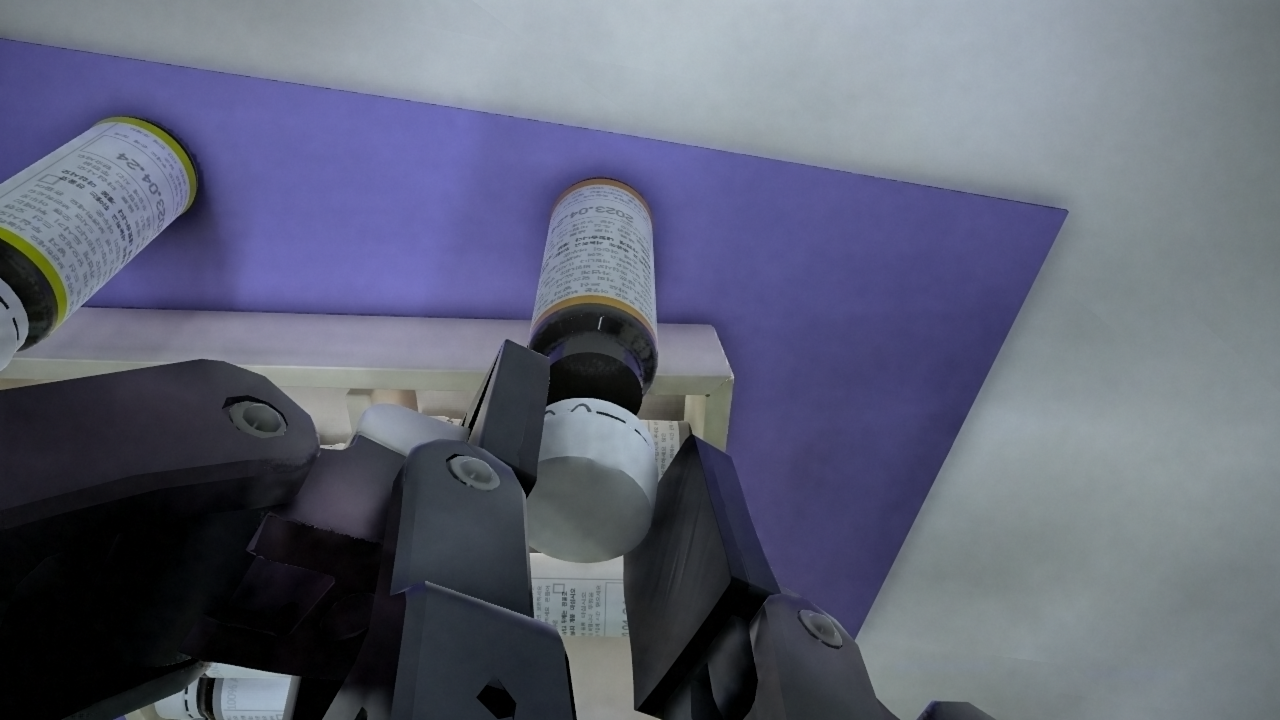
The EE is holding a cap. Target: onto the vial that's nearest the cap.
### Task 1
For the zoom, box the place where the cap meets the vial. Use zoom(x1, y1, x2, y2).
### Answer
zoom(480, 250, 760, 530)
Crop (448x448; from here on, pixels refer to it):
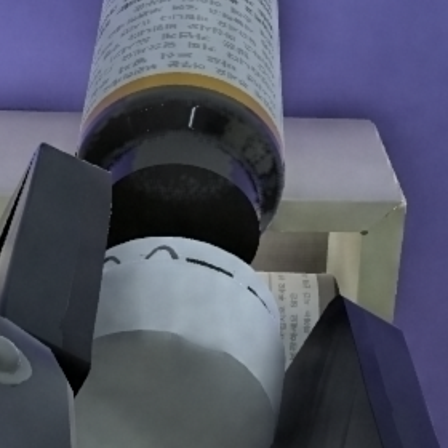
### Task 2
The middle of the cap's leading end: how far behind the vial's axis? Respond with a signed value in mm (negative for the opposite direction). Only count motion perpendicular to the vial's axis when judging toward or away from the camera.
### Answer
-2.3
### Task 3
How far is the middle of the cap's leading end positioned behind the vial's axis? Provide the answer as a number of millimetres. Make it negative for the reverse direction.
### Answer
-2.3
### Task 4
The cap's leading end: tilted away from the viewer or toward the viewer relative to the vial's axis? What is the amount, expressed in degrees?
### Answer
Toward, 1°
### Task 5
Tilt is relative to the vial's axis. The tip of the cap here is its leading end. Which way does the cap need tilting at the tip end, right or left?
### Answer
Left
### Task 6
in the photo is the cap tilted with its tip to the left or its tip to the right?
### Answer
right
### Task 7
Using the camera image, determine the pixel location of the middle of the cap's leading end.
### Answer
[173, 321]
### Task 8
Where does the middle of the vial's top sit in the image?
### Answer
[175, 233]
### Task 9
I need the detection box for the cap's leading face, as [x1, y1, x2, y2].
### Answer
[67, 235, 280, 399]
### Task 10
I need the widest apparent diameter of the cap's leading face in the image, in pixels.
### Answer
215 px
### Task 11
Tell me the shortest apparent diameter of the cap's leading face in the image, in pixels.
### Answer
162 px
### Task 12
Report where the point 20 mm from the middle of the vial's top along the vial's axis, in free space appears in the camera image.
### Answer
[167, 359]
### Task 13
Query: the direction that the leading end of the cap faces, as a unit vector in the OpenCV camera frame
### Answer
[0.06, -0.57, 0.82]
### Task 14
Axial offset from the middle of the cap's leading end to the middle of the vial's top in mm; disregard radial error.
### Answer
17.1 mm
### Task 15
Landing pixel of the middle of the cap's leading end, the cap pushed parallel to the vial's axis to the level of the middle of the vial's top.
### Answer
[180, 216]
